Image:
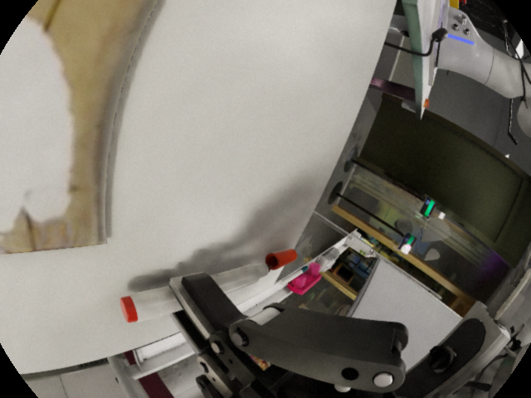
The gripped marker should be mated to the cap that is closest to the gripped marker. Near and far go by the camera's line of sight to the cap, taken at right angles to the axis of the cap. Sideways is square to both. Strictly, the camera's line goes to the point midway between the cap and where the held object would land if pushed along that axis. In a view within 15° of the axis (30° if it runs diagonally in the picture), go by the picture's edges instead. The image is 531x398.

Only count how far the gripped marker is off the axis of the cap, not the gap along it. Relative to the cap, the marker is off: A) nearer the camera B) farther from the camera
A
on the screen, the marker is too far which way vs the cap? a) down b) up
a
